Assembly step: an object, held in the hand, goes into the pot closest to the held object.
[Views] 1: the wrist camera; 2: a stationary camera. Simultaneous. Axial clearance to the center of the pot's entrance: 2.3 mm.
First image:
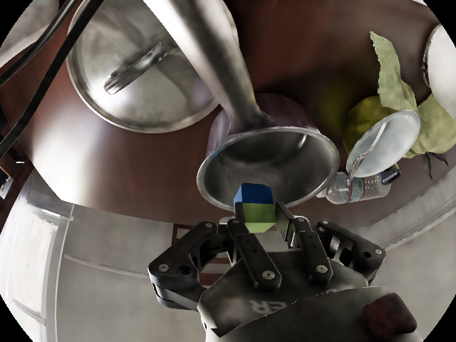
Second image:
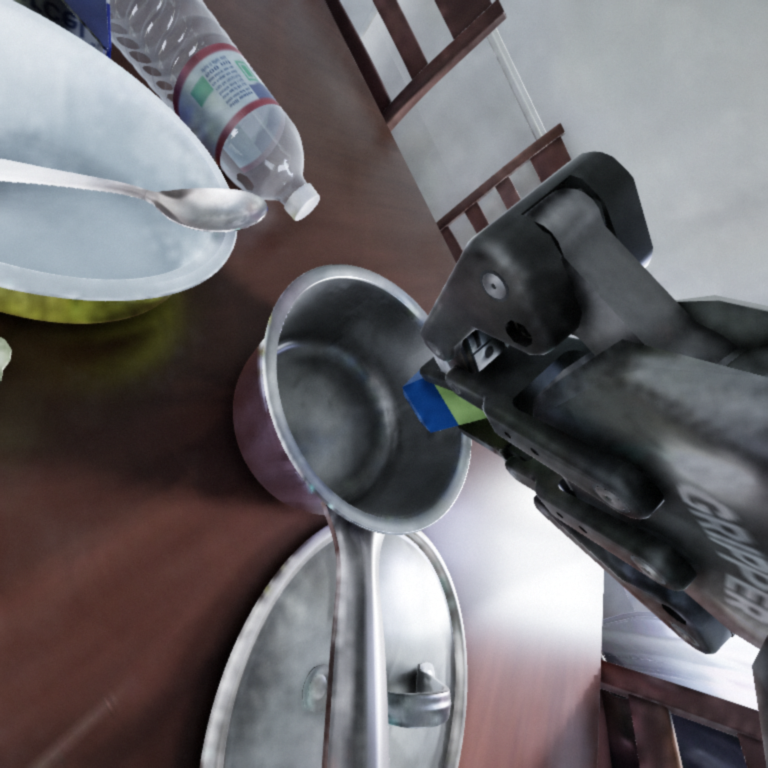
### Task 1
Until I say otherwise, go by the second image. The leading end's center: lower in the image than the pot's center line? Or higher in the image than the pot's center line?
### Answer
Lower
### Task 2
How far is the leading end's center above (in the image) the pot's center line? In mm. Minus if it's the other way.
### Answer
-14
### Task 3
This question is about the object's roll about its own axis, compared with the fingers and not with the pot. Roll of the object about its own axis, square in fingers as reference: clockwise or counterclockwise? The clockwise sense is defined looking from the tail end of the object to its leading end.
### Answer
Clockwise
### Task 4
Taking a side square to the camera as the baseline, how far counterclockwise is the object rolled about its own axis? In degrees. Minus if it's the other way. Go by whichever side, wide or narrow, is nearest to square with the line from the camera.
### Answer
+18
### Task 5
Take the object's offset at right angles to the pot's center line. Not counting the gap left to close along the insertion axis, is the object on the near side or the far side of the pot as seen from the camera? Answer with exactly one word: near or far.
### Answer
far
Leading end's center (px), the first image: (251, 189)
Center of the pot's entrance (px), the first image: (270, 182)
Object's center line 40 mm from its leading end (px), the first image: (254, 225)
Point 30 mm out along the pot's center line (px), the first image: (275, 208)
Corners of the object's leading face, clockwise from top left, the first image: (242, 182), (267, 184), (258, 196), (235, 194)
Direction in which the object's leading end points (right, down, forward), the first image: [-0.03, -0.81, 0.58]
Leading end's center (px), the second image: (421, 399)
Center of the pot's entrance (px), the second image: (393, 386)
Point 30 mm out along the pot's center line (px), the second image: (433, 367)
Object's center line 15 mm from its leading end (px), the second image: (441, 391)
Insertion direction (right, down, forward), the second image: [-0.68, 0.32, 0.66]
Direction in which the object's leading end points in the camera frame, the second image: [-0.69, 0.32, 0.65]
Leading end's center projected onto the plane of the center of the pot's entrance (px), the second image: (418, 400)
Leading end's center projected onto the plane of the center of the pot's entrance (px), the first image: (250, 188)
